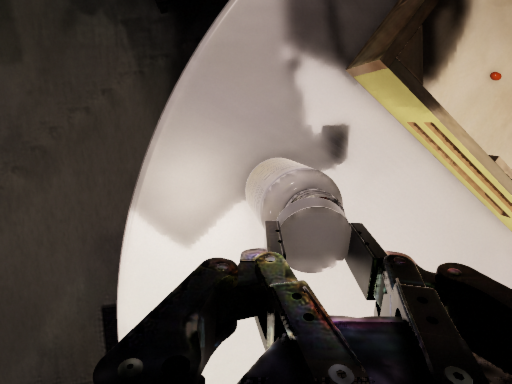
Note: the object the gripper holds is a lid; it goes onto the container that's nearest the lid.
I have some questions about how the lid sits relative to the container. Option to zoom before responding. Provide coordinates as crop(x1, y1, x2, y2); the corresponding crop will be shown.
crop(220, 160, 370, 310)
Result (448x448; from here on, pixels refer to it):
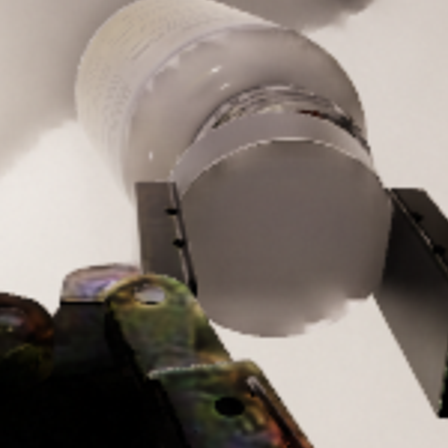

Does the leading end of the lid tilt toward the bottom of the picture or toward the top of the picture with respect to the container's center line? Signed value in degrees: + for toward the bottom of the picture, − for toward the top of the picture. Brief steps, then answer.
Leading end at [270, 211]
10 mm back along its center line: [280, 240]
If it were straight, that would be at [291, 230]
The difference has a component of 9.4 px toward the bottom of the picture
At about 5.51 px/mm, that's 9.4 / 5.51 = 1.7 mm
Its tail end leans asin(1.7 / 10) = 10° that way, so its leading end points toward the top of the picture
Answer: -10

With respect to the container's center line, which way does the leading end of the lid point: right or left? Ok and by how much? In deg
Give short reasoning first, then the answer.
Leading end at [270, 211]
10 mm back along its center line: [280, 240]
If it were straight, that would be at [291, 230]
The difference has a component of 10.1 px left
At about 5.54 px/mm, that's 10.1 / 5.54 = 1.8 mm
Its tail end leans asin(1.8 / 10) = 10° that way, so its leading end points right
Answer: right, 10 deg
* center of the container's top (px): [292, 191]
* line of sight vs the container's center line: 29 deg
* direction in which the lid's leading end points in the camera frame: [-0.01, -0.39, 0.92]
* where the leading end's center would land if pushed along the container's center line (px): [251, 193]
